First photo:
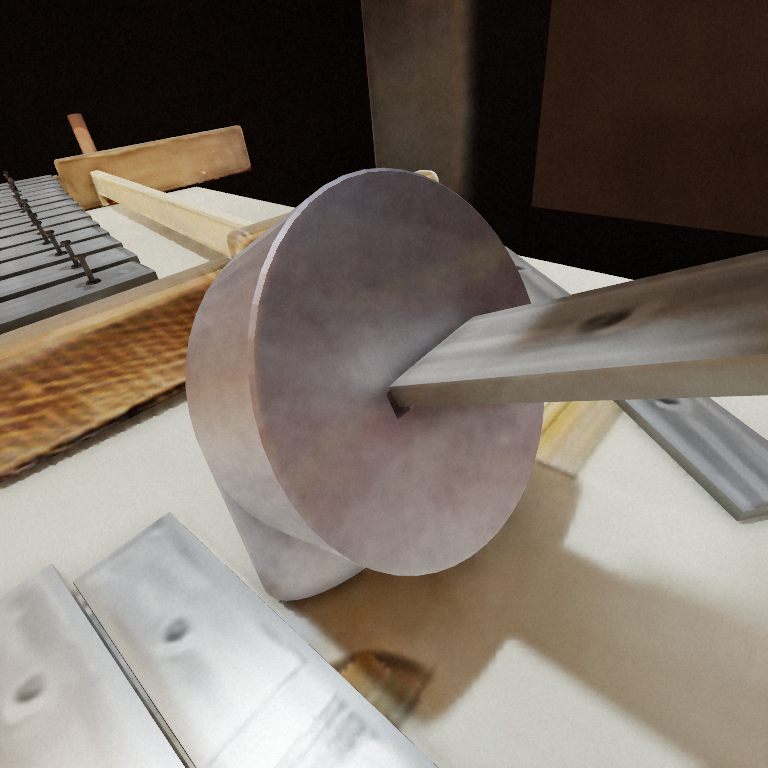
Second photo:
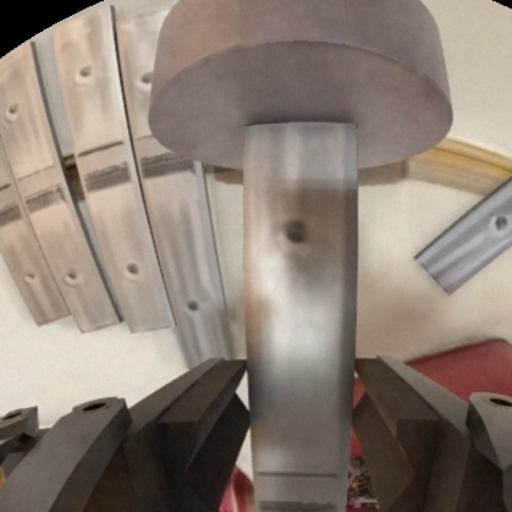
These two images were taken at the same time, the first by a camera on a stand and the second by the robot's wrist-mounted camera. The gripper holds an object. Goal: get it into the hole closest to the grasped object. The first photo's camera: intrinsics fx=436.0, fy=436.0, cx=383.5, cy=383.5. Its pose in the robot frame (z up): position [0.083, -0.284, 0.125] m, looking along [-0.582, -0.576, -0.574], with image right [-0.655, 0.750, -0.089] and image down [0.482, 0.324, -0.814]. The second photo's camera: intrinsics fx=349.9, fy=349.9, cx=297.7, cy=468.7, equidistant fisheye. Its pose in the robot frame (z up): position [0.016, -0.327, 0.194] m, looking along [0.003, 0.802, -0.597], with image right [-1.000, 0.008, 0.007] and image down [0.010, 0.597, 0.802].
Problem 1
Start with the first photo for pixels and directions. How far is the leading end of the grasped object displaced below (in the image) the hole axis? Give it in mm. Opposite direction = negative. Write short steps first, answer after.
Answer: Leading end at [439, 356], hole at [440, 367]
Gap along the axis ≈ 1.4 mm
Pushed straight in, it lands at [435, 357]
Its miss has a component of 10.9 px toward the top of the picture
Scale that way ≈ 4.37 px/mm
Offset = 10.9 / 4.37 = 2.5 mm
Answer: -2.5
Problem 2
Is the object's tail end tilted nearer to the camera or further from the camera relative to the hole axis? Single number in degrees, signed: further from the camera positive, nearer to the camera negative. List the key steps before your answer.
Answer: If it were straight, the object would be seen about 47° from end-on
It's seen about 47° from end-on
Its tail end leans 47 - 47 = 0°
Answer: 0
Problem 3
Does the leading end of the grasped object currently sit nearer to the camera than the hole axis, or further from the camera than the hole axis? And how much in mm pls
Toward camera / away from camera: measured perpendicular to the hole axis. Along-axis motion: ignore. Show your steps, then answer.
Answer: The first photo: leading end at [439, 356], hole at [440, 367]
The second photo: leading end at [300, 126], hole at [300, 126]
Let g be the gap along the axis, d the offset away from the first photo's camera, and s the offset downward in the first photo
s ≈ -2.5 mm
In the first photo it looks 0.2 mm out along the axis: 0.73 g + 0.68 d + 0.01 s = 0.2
In the second photo it looks -0.1 mm across the axis (right is positive): 0.93 d - 0.38 s = -0.1
Solving: g = 1.4 mm, d = -1.1 mm
Answer: Nearer, 1.1 mm
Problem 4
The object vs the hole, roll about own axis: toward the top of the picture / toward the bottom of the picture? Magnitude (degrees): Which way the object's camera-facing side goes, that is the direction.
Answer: Down, 3 deg
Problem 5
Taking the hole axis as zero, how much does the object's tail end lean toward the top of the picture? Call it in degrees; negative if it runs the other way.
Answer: 0
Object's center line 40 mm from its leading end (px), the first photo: [628, 328]
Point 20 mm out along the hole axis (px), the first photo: [515, 357]
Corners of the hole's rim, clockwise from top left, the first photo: [384, 392], [475, 324], [484, 348], [397, 419]
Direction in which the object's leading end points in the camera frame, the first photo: [-0.63, 0.06, 0.77]
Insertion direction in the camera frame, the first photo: [-0.63, 0.07, 0.77]
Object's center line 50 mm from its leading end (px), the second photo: [300, 273]
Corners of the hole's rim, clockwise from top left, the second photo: [242, 124], [358, 124], [355, 132], [245, 133]
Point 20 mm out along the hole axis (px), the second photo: [301, 179]
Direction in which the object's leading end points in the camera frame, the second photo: [0.00, -0.89, -0.46]
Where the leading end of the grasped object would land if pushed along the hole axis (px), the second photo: [300, 122]
